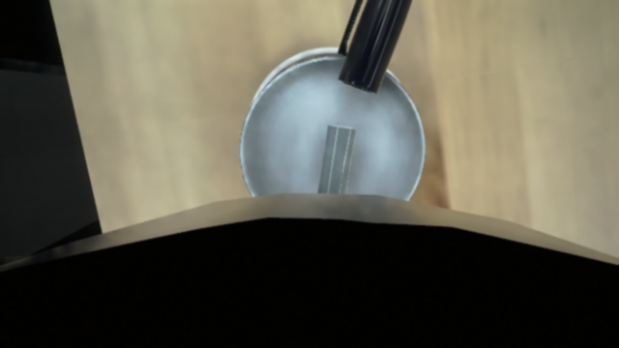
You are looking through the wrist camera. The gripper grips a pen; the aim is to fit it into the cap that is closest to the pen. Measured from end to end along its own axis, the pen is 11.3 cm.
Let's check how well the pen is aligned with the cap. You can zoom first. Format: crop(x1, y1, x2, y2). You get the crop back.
crop(250, 50, 400, 200)
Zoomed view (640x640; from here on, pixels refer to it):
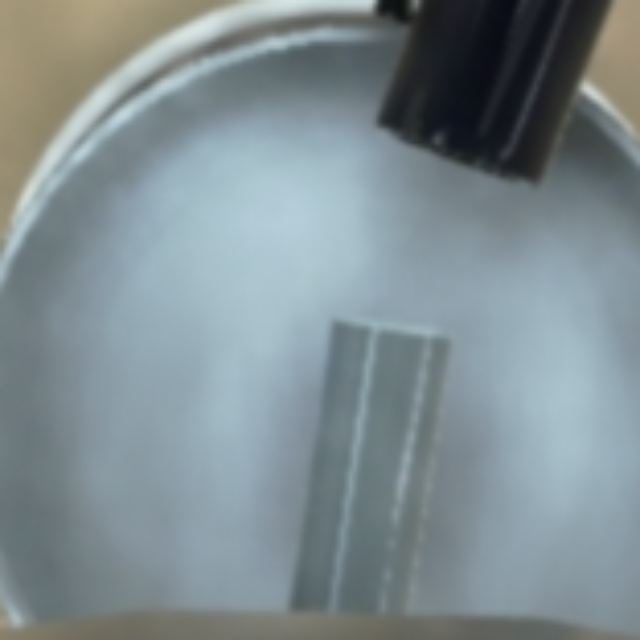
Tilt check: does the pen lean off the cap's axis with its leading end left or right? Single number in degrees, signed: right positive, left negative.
-12
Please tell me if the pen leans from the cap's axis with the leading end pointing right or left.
left
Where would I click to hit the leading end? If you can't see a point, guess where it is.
x=392, y=327
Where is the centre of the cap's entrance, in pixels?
x=456, y=158
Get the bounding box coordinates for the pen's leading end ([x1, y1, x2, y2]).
[331, 317, 453, 337]
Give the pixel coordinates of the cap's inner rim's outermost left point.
x=388, y=132
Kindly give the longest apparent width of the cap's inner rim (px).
143 px
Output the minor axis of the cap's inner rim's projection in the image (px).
6 px
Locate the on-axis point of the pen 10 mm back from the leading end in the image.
x=371, y=462
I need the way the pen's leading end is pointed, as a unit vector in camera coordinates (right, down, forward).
[0.15, -0.98, -0.16]
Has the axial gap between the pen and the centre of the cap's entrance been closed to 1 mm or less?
no
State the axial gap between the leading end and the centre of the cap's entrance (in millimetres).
13 mm
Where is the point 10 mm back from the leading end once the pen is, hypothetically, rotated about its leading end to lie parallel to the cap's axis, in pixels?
x=344, y=455
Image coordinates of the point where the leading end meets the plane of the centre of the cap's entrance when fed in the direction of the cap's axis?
x=456, y=158
